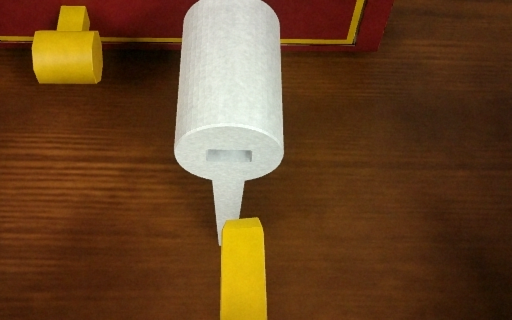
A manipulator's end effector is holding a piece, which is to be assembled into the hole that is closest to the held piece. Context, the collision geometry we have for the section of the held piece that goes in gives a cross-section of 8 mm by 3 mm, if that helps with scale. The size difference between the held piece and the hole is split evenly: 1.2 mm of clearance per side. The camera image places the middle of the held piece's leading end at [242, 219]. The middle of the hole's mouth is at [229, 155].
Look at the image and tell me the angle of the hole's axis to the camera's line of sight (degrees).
59°
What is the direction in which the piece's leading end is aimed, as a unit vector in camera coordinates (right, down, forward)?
[-0.03, -0.77, 0.64]
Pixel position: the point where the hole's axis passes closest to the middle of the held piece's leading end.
[227, 234]
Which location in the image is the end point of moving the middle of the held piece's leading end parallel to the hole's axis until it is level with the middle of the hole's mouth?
[243, 138]
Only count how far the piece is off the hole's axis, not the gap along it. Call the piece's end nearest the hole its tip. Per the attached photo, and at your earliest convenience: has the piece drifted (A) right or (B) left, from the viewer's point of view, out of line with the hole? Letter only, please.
A
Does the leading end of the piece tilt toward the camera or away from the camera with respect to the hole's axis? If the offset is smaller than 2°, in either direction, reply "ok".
away
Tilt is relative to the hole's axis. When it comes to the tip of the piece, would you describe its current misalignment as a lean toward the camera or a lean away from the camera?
Away
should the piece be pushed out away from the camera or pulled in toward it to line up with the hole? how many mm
pushed out away from the camera, 7 mm
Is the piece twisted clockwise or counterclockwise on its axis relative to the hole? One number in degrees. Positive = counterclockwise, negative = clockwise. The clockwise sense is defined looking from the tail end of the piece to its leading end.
9
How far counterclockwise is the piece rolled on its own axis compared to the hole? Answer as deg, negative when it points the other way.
9
